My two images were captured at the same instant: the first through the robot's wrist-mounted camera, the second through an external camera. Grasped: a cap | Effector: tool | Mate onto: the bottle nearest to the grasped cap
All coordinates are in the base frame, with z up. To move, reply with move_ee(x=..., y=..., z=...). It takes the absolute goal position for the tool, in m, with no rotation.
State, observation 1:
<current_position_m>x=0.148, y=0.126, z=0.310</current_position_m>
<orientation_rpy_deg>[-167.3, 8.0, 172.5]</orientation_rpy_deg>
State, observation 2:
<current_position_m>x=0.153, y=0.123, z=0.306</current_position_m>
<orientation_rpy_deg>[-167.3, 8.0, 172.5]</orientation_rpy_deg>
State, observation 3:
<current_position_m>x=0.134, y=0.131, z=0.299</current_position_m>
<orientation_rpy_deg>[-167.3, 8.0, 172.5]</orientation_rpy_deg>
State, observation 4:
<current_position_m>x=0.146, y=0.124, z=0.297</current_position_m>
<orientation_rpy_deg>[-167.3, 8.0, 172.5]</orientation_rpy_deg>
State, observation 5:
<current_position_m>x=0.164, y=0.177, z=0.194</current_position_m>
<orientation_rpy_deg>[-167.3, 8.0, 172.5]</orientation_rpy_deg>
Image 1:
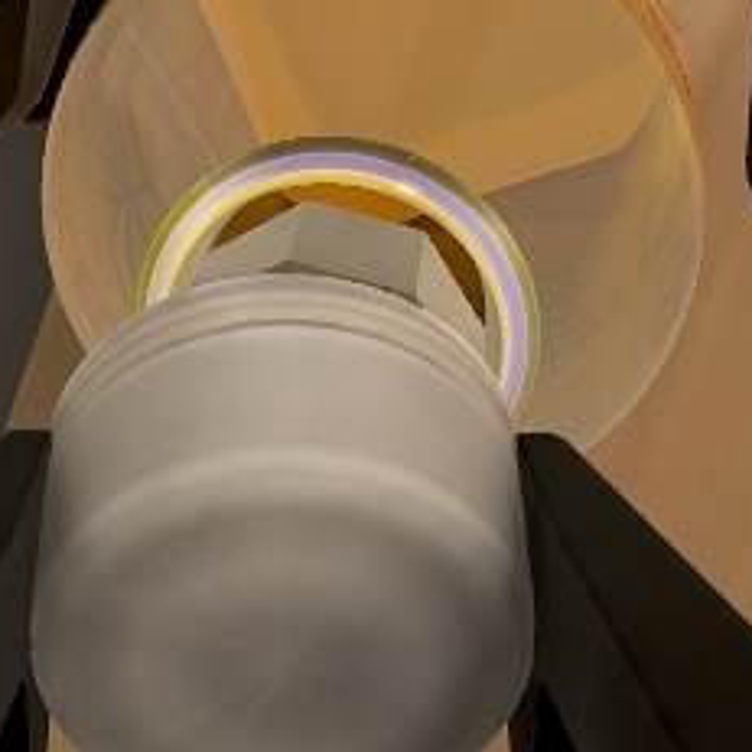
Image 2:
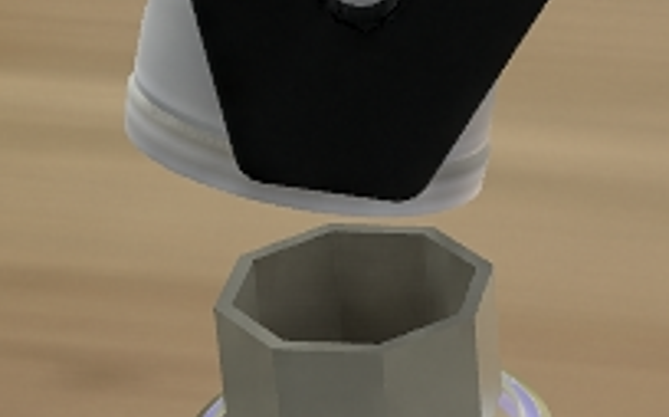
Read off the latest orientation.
[-167.3, 8.0, 172.5]
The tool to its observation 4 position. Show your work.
Now at x=0.164, y=0.177, z=0.194
Move by x=-0.018, y=-0.053, z=0.103
x: 0.164 - 0.018 = 0.146
y: 0.177 - 0.053 = 0.124
z: 0.194 + 0.103 = 0.297
Answer: move_ee(x=0.146, y=0.124, z=0.297)
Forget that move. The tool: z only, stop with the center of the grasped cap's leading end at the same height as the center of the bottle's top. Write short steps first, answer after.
Now at x=0.164, y=0.177, z=0.194
Move by x=0.000, y=0.000, z=-0.013
x: 0.164 + 0.000 = 0.164
y: 0.177 + 0.000 = 0.177
z: 0.194 - 0.013 = 0.181
Answer: move_ee(x=0.164, y=0.177, z=0.181)
